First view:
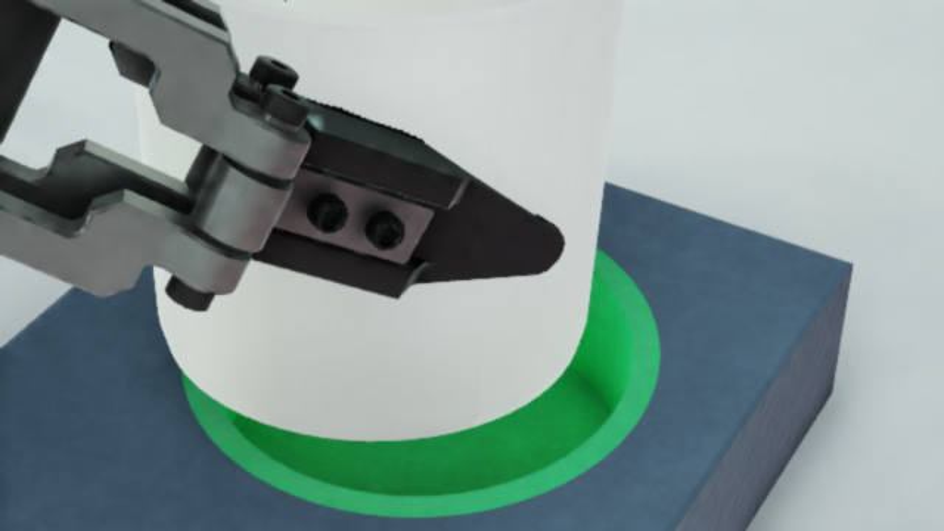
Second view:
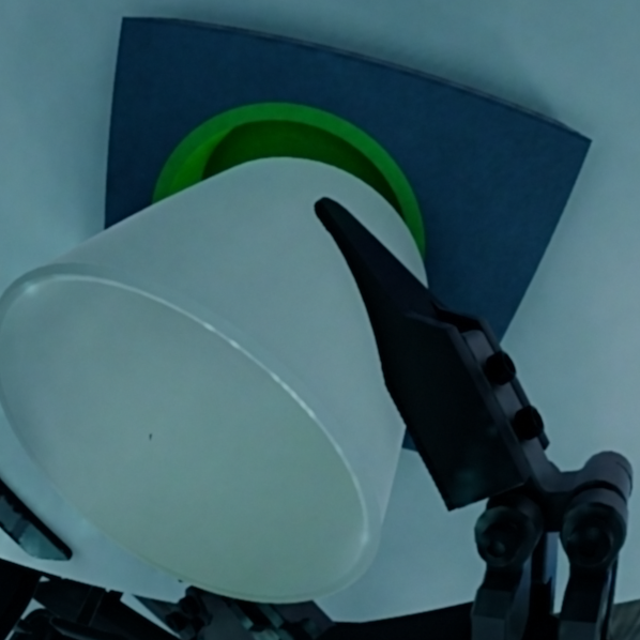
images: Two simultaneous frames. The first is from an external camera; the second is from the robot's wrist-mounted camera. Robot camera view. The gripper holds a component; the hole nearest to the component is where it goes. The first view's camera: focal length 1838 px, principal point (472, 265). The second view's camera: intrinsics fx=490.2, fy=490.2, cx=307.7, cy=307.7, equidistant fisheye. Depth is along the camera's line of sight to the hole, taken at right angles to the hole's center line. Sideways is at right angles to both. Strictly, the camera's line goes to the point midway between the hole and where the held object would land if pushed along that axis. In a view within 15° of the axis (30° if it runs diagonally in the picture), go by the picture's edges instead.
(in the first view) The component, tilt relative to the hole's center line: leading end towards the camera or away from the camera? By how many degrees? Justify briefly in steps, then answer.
Leading end at (374, 318)
50 mm back along its center line: (376, 67)
If it were straight, that would be at (362, 84)
The difference has a component of 18.5 px away from the camera
At about 3.34 px/mm, that's 18.5 / 3.34 = 5.5 mm
Its back end leans asin(5.5 / 50) = 6° that way, so its leading end points towards the camera
Answer: 6° towards
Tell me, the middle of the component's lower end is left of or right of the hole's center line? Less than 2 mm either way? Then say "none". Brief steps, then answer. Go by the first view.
Leading end at (374, 318), hole at (421, 342)
Gap along the axis ≈ 11.5 mm
Pushed straight in, it lands at (376, 365)
Its miss has a component of 45.6 px left
Scale that way ≈ 5.4 px/mm
Offset = 45.6 / 5.4 = 8.4 mm
Answer: Left
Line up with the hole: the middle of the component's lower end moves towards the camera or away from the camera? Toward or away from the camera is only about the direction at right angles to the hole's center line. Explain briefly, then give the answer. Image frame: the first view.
The first view: leading end at (374, 318), hole at (421, 342)
The second view: leading end at (297, 283), hole at (278, 247)
Let g be the gap along the axis, d the offset away from the first view's camera, and s the offset to the right in the first view
s ≈ -8.4 mm
In the first view it looks 4.6 mm out along the axis: 0.75 g + 0.66 d + 0.01 s = 4.6
In the second view it looks 10.4 mm across the axis (right is positive): -0.61 d - 0.79 s = 10.4
Solving: g = 11.7 mm, d = -6.2 mm
Answer: Away
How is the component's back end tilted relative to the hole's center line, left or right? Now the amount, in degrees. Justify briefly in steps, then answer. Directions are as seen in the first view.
Leading end at (374, 318)
50 mm back along its center line: (376, 67)
If it were straight, that would be at (362, 84)
The difference has a component of 14.2 px right
At about 6.11 px/mm, that's 14.2 / 6.11 = 2.3 mm
Its back end leans asin(2.3 / 50) = 3° that way, so its leading end points left
Answer: 3° right
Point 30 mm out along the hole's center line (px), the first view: (417, 214)
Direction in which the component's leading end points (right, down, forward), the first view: [-0.04, 0.84, 0.54]
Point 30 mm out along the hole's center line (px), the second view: (249, 293)
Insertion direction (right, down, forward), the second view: [0.20, -0.50, 0.84]
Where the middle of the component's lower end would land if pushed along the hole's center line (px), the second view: (306, 266)
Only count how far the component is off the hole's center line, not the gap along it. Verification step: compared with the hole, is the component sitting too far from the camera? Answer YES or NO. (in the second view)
YES
